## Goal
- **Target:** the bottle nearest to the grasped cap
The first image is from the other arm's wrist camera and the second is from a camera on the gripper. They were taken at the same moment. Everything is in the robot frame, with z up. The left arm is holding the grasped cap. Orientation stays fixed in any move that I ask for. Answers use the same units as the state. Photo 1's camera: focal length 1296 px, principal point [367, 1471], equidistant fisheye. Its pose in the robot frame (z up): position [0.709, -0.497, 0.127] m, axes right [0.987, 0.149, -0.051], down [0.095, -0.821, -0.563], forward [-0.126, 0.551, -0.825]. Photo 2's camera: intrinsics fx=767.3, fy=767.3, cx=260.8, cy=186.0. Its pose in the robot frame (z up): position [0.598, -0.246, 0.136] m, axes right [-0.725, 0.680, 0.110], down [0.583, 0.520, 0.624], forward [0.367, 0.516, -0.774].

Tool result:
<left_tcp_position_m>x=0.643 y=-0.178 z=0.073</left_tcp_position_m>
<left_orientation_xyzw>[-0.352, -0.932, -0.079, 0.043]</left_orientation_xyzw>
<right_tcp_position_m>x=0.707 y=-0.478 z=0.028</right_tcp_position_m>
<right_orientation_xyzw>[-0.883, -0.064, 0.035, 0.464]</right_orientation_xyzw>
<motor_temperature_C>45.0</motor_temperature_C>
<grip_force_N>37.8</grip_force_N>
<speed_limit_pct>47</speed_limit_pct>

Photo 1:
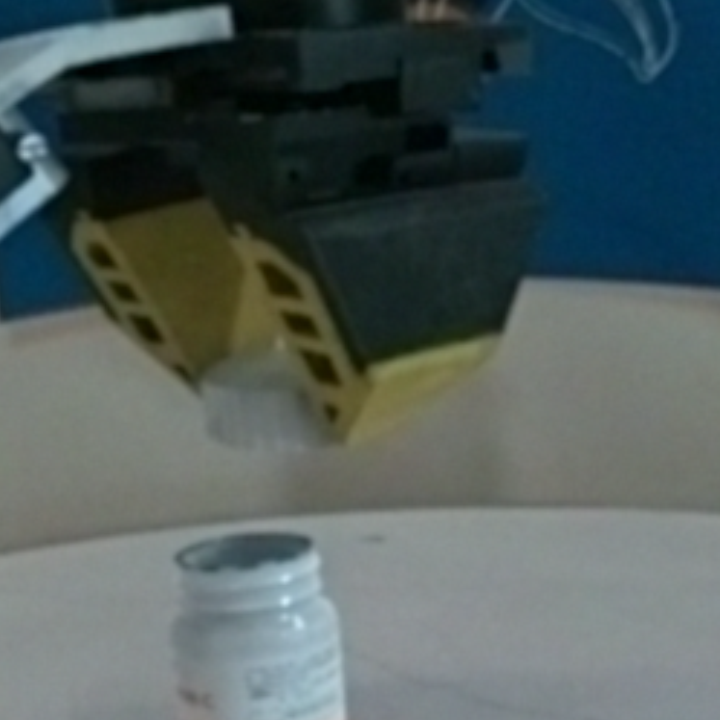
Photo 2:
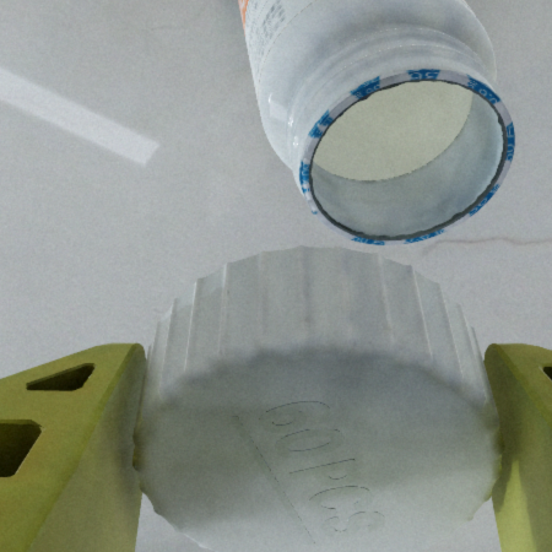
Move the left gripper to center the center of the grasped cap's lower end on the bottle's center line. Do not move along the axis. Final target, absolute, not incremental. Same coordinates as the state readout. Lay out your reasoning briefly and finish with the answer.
Now at x=0.643 y=-0.178 z=0.073
Move by x=-0.019 y=0.011 z=0.000
x: 0.643 - 0.019 = 0.624
y: -0.178 + 0.011 = -0.167
z: 0.073 + 0.000 = 0.073
Final answer: x=0.624 y=-0.167 z=0.073
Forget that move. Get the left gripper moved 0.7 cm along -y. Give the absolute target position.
x=0.643 y=-0.185 z=0.073
